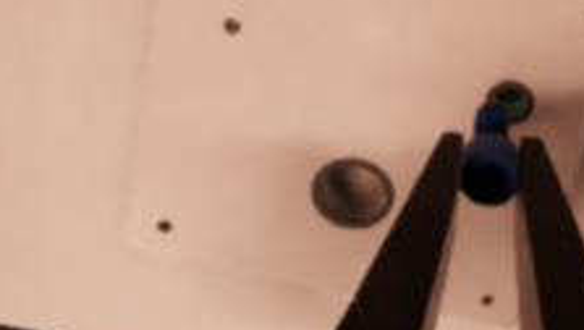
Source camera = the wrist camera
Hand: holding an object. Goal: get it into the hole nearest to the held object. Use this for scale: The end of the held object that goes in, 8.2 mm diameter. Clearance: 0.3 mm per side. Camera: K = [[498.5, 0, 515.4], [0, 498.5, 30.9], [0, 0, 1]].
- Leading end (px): (491, 117)
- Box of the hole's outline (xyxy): [492, 87, 526, 119]
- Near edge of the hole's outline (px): (509, 87)
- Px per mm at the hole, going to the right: 3.9
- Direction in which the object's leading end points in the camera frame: [-0.04, -0.29, 0.96]
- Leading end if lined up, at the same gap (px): (509, 108)
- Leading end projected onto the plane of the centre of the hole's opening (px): (491, 112)

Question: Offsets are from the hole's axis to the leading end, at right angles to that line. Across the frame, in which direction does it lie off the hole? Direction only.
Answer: left

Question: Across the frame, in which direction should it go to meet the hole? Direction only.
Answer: right
